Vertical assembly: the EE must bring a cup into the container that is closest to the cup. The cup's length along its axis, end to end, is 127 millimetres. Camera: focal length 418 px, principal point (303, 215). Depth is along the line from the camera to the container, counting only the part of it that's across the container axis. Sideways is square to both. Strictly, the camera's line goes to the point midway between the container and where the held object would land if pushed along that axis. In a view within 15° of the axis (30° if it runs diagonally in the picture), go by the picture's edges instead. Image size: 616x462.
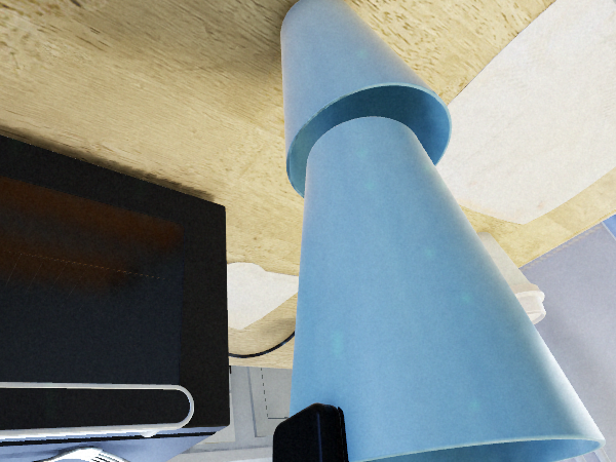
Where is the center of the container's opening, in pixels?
(369, 156)
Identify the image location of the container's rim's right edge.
(449, 122)
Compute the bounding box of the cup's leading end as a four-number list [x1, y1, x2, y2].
[307, 114, 417, 194]
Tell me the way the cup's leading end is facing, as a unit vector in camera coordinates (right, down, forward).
[-0.09, -0.79, 0.61]
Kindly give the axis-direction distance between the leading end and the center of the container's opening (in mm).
13 mm
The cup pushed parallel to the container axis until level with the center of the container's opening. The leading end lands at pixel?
(354, 139)
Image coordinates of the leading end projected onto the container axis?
(377, 174)
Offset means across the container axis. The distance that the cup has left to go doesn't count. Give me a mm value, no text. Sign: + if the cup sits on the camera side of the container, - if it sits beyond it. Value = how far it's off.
16
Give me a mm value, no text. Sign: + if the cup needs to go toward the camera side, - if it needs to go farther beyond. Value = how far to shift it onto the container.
-16
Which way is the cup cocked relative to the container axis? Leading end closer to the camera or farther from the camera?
farther
